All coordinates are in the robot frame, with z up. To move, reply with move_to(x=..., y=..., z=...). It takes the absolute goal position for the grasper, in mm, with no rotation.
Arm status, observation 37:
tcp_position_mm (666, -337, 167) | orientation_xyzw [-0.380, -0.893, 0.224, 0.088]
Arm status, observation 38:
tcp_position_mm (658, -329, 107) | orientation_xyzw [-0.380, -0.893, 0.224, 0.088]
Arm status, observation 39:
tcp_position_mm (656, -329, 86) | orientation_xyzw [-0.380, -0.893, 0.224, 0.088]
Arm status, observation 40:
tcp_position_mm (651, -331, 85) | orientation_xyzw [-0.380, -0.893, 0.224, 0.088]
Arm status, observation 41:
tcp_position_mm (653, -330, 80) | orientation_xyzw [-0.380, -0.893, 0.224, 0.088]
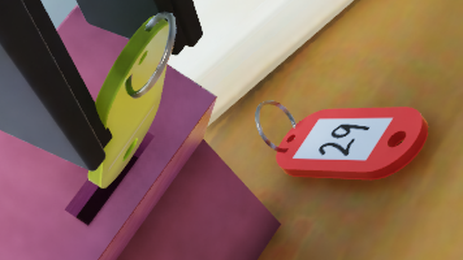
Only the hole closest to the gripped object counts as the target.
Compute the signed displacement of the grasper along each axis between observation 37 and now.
(-13, 7, -87)
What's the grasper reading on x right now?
653
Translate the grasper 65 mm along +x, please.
move_to(x=718, y=-330, z=80)
